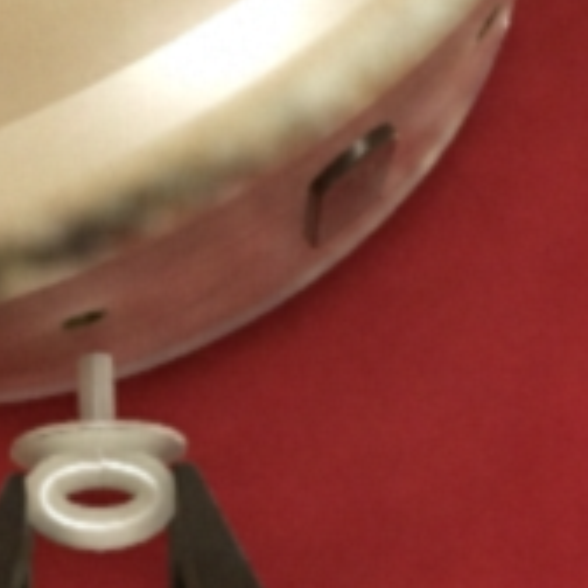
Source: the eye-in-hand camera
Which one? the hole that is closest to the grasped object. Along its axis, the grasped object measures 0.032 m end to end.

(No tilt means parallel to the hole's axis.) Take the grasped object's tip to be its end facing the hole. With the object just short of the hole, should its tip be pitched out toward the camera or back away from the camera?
Out toward the camera

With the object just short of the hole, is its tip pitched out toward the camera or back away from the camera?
Back away from the camera

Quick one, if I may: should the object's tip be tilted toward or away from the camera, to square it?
Toward

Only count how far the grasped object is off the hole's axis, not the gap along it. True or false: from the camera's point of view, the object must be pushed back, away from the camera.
False

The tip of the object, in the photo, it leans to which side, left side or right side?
right
